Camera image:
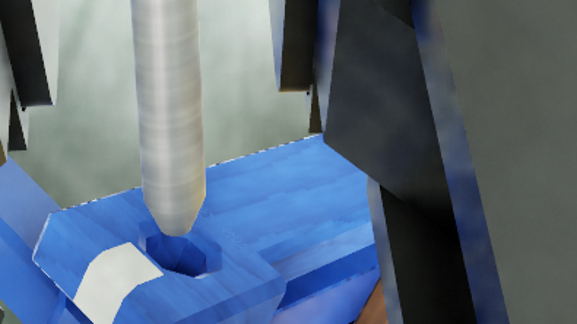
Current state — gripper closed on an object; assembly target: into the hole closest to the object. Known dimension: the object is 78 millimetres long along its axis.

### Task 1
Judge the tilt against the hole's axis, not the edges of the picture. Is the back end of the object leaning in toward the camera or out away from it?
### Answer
toward

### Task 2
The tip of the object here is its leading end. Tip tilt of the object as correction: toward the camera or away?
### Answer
As correction, the tip should be tilted 6° toward the camera.

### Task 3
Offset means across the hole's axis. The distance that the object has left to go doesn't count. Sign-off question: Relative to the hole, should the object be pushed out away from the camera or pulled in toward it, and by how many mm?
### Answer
Out away from the camera, 3.1 mm

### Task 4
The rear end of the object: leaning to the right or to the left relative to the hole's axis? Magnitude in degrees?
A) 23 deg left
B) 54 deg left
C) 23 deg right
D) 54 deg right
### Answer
A

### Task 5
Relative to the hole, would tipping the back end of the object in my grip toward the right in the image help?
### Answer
Yes

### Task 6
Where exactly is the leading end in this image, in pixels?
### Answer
(176, 229)

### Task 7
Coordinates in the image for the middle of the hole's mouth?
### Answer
(180, 246)

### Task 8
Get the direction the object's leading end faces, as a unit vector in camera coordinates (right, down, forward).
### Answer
[0.00, 0.91, 0.42]

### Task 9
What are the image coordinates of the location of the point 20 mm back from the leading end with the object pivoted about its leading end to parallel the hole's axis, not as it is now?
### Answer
(257, 59)

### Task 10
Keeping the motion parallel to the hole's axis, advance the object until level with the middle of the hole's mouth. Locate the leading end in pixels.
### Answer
(162, 258)

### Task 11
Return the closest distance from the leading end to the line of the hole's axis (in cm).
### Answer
0.33 cm
